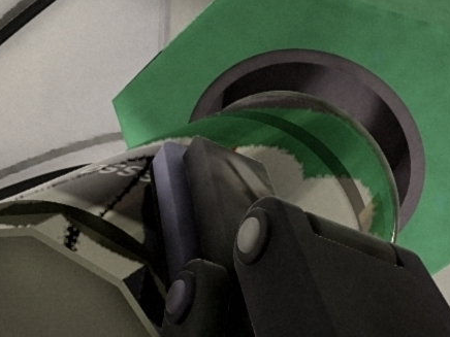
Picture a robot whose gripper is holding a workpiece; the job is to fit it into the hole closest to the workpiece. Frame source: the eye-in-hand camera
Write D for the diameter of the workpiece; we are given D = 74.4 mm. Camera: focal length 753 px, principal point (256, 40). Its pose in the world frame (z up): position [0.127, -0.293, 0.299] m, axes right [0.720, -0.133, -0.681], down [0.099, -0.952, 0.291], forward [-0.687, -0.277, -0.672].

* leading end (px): (288, 201)
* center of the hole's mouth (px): (301, 163)
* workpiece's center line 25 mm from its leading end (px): (259, 225)
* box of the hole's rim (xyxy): [197, 62, 410, 256]
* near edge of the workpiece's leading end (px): (323, 98)
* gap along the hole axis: 27.3 mm
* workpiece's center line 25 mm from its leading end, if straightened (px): (275, 243)
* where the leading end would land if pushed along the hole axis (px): (299, 164)
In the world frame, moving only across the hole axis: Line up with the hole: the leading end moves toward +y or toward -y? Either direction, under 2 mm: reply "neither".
neither
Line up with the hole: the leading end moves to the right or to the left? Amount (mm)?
0.6 mm right
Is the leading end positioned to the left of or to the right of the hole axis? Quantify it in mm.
0.6 mm left
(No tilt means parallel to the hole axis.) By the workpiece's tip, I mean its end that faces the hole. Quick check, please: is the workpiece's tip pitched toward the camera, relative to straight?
No
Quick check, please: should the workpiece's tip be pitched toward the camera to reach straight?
Yes
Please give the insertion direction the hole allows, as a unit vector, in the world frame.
[-0.54, 0.00, -0.84]
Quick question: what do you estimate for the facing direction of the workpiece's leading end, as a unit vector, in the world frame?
[-0.37, -0.22, -0.90]
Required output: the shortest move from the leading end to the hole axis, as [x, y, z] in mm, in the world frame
[0.6, 0.2, -0.4]
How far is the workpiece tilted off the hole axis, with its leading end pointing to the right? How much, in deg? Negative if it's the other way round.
14
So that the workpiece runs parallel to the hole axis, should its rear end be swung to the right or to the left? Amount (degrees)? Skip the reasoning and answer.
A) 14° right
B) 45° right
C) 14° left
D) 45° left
A
